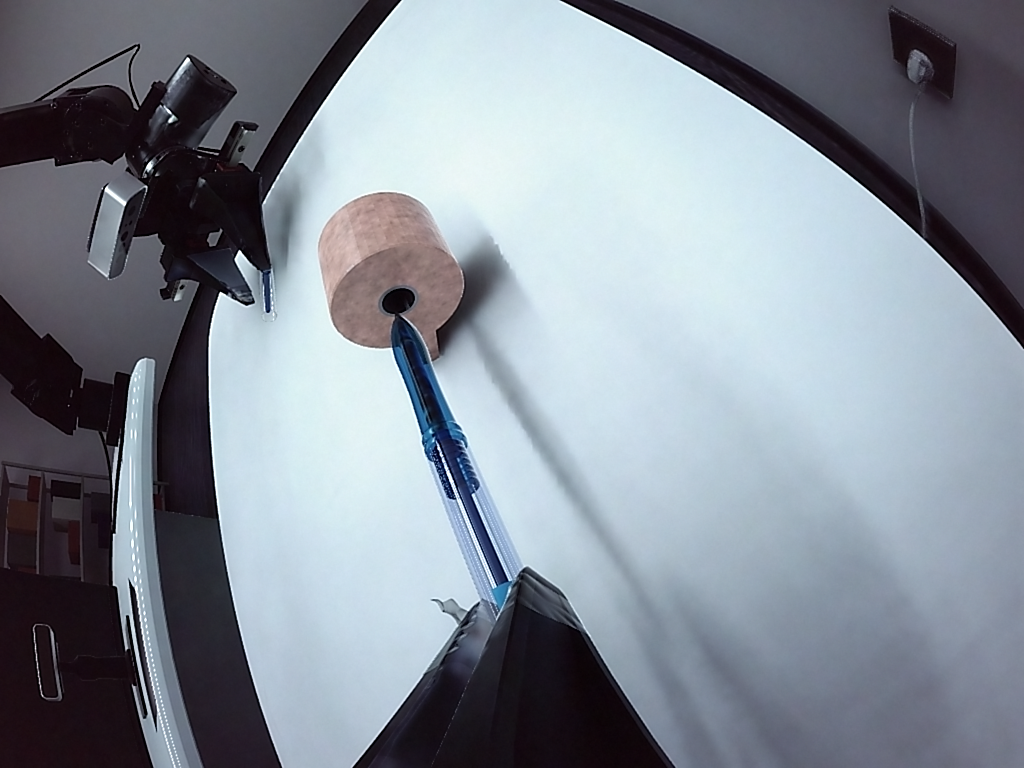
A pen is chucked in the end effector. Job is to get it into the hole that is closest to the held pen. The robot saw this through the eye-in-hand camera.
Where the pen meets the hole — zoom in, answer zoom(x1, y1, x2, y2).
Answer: zoom(320, 270, 460, 410)
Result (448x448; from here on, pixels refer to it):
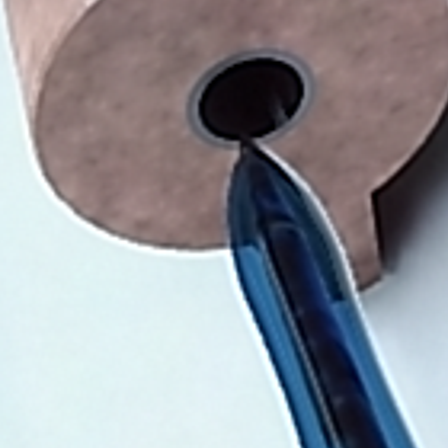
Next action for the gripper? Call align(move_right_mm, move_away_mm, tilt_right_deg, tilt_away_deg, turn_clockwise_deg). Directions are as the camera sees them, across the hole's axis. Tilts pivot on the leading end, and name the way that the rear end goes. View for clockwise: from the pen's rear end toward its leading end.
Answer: align(1.9, -2.0, 0, 9, 0)
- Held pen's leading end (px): (243,134)
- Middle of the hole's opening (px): (251,100)
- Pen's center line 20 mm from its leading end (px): (288,261)
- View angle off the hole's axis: 45°
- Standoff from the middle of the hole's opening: 2 mm
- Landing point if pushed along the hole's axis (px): (238,120)
